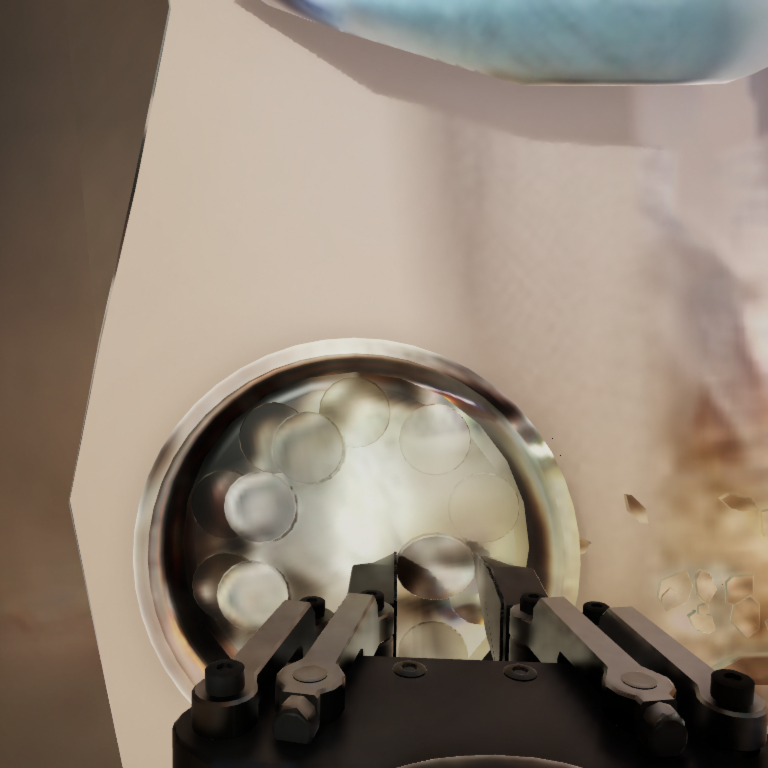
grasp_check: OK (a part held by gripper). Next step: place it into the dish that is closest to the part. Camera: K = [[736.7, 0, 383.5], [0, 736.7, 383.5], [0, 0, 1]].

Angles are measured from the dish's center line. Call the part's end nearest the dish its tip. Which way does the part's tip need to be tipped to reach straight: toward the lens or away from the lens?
Away from the lens, by 21°.
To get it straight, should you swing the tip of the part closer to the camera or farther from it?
farther
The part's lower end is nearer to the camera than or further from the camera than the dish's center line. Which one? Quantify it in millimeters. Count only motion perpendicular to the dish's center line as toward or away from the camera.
5.5 mm nearer
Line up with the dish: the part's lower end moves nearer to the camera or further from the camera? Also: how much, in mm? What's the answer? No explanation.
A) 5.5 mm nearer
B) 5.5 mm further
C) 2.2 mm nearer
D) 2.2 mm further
B
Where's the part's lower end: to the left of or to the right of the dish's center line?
Right
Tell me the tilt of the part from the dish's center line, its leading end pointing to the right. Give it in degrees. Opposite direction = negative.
-2
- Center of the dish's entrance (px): (354, 562)
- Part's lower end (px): (435, 564)
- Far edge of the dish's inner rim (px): (343, 763)
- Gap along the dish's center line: 14.7 mm
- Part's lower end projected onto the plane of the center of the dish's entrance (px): (433, 551)
